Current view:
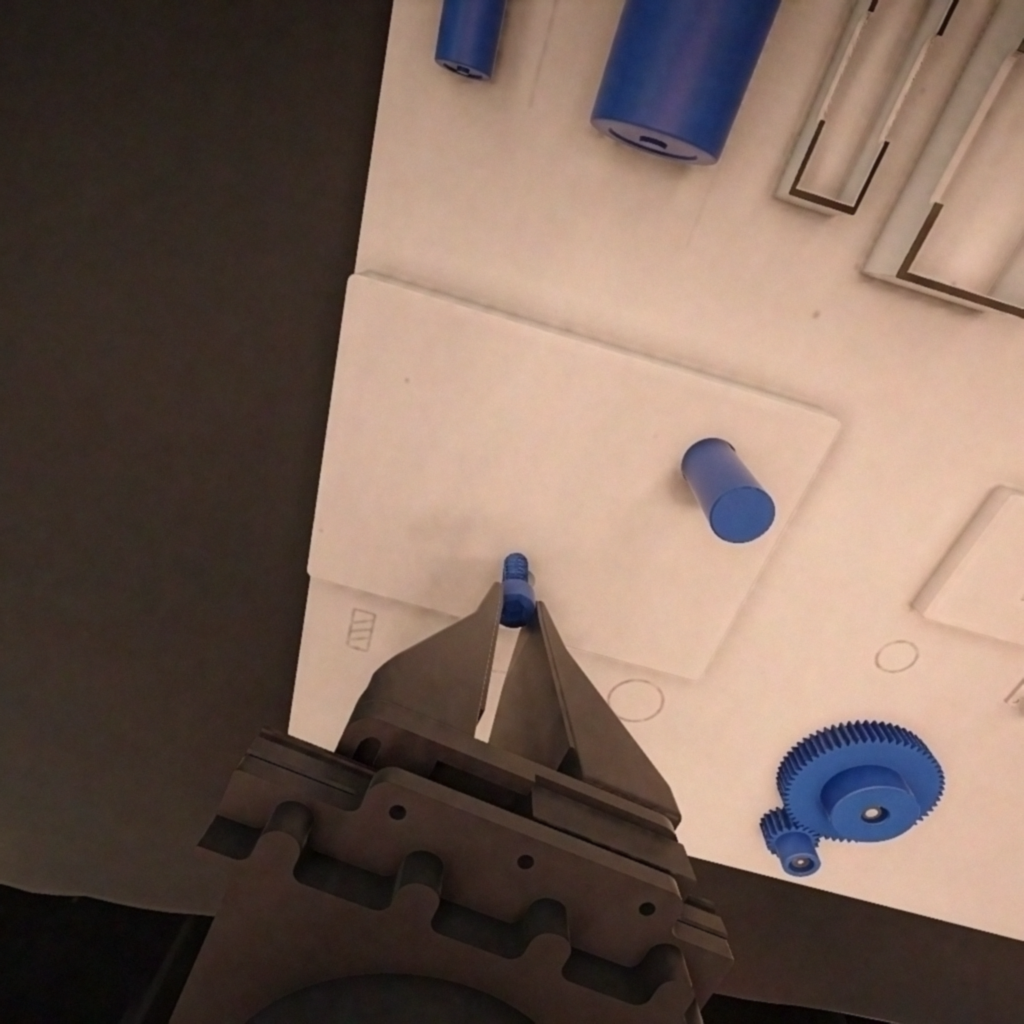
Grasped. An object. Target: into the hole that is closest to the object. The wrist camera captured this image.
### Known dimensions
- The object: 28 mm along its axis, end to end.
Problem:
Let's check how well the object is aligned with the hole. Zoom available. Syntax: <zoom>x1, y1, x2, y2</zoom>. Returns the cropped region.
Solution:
<zoom>440, 500, 550, 610</zoom>
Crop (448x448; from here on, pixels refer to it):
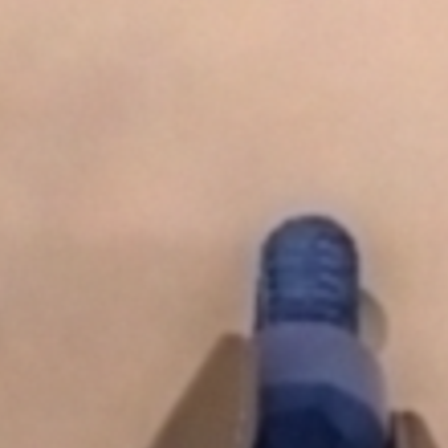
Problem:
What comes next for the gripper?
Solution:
Tilt the object's tail end 2° left, pivoting on its leading end. Move the object 2.8 mm right and 8.0 mm farther from the camera. Then guide it straight in.
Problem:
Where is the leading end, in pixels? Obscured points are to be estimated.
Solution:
(310, 258)
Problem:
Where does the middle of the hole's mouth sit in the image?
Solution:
(335, 328)
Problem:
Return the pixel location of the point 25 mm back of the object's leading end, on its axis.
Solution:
(303, 428)
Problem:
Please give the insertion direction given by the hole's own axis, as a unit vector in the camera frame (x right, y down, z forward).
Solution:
[0.07, -0.43, 0.90]
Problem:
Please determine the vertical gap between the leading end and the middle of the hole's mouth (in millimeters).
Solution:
2.1 mm
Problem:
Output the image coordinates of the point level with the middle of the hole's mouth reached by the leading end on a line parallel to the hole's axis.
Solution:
(311, 245)
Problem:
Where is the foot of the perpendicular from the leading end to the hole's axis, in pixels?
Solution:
(333, 342)
